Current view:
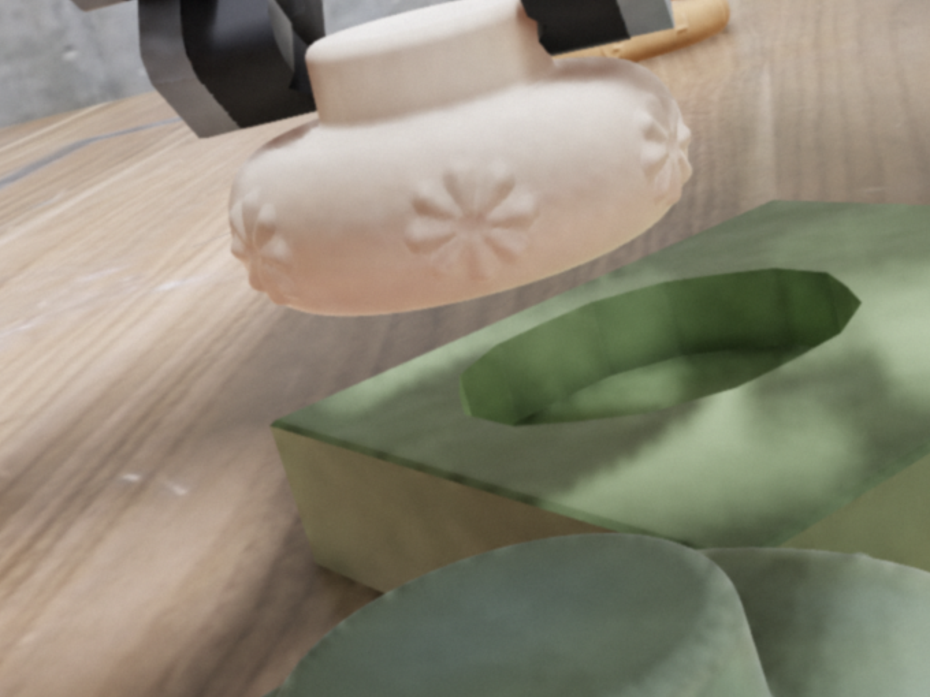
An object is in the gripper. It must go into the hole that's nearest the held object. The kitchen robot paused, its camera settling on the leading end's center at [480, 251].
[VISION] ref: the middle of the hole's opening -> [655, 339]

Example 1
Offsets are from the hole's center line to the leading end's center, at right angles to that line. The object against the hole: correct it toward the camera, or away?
away
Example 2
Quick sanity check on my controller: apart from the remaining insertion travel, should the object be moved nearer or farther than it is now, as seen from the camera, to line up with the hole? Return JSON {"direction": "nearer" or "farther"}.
{"direction": "farther"}
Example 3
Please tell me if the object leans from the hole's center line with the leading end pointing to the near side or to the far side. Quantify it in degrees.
Far side, 1 degree
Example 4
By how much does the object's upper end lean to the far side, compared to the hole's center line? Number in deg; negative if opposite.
-1
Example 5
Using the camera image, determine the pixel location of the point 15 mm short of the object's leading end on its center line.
[446, 124]
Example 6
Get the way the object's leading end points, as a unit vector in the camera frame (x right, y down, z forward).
[0.22, 0.93, 0.31]
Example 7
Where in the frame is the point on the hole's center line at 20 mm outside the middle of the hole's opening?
[617, 193]
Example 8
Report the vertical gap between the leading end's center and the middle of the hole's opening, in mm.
21.3 mm
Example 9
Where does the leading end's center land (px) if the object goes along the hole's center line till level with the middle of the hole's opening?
[529, 421]
